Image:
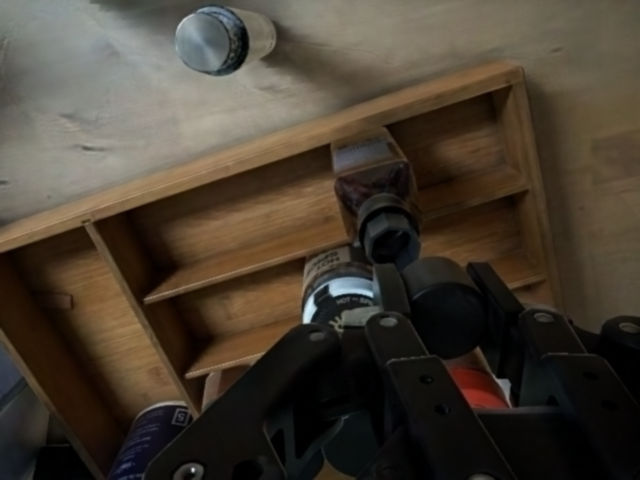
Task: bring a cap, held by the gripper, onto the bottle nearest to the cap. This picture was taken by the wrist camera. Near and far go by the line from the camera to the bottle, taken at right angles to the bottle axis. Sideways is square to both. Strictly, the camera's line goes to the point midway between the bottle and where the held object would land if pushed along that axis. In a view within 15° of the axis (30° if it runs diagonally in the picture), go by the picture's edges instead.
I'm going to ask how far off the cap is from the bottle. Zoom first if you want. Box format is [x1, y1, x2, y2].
[320, 220, 480, 380]
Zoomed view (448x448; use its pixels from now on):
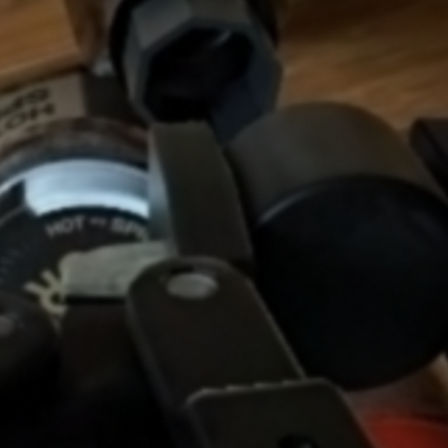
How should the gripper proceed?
Shift the cap 7.5 mm left and 3.2 mm to the near side. Then slide it straight on.
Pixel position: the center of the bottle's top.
(207, 87)
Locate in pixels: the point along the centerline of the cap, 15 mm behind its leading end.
(341, 264)
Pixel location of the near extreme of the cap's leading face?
(279, 108)
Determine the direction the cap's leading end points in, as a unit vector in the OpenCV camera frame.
[-0.01, -0.38, 0.93]
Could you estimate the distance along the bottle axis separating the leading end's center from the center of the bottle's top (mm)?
32.8 mm
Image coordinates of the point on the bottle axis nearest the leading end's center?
(244, 199)
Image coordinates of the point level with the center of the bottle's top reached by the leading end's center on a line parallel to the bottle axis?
(265, 87)
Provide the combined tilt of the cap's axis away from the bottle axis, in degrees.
0.8°
